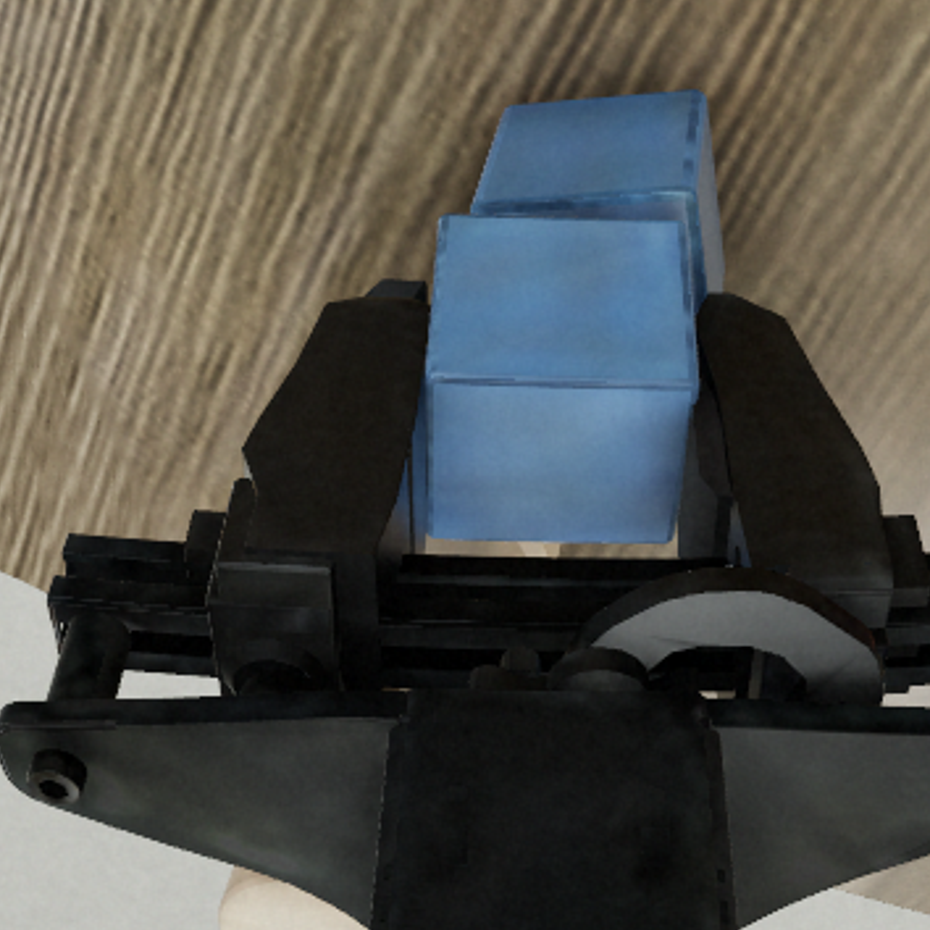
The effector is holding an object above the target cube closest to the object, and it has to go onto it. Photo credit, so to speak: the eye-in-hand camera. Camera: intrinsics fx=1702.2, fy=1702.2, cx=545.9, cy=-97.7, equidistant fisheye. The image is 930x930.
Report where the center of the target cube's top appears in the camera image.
(595, 300)
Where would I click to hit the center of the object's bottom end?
(557, 302)
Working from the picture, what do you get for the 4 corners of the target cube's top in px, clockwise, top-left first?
(465, 205), (695, 189), (720, 389), (504, 400)
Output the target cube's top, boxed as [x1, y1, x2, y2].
[465, 189, 720, 400]
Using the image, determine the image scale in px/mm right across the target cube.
7.8
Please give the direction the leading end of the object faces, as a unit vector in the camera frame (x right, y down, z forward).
[0.01, -0.53, 0.85]
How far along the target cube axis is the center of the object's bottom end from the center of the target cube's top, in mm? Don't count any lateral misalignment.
7.1 mm
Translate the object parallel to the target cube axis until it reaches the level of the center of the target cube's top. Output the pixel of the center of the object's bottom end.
(564, 271)
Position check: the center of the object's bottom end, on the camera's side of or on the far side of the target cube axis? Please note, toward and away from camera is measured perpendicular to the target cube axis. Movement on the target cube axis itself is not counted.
Camera's side
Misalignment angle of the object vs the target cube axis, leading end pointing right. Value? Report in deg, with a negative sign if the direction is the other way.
-9
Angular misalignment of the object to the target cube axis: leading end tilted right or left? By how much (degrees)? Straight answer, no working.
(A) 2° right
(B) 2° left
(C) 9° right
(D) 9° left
D
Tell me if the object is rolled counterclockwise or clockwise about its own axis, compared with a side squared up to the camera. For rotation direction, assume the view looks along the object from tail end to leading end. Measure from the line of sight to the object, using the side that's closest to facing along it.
Clockwise
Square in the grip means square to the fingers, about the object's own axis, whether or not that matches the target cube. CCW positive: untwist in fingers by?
+2°
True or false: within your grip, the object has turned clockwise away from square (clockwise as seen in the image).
True
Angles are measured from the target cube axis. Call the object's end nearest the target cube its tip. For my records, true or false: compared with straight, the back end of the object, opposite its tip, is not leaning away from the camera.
False
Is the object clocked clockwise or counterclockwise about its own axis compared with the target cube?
Clockwise
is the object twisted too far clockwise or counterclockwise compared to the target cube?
clockwise
